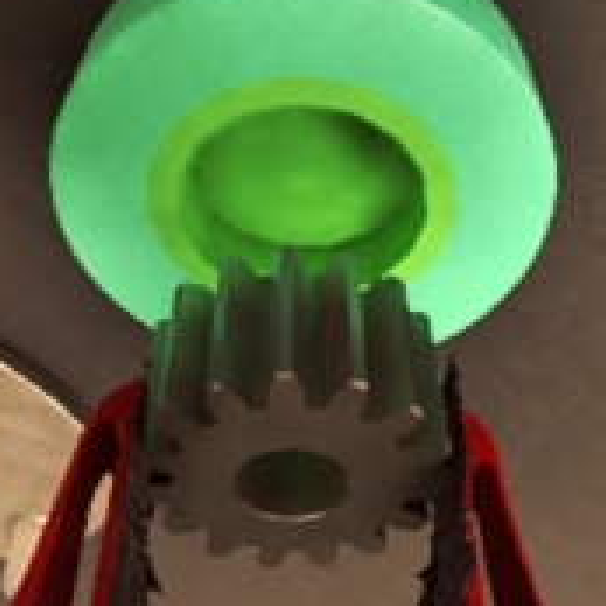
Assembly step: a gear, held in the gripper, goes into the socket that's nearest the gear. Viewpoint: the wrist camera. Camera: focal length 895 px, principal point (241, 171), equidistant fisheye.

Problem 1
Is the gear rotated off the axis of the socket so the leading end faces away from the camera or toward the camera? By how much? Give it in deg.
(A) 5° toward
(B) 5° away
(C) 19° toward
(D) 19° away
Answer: B
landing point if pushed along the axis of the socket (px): (301, 201)
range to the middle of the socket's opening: 16.3 cm
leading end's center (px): (293, 353)
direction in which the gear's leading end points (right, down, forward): [0.05, -0.54, 0.84]
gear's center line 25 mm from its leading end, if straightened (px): (285, 495)
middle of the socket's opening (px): (301, 209)
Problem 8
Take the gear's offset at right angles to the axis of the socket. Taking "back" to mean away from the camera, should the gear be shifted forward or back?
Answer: back
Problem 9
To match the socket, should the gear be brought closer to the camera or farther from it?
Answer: Farther
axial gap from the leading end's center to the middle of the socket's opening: 35.7 mm
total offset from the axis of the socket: 2.0 mm
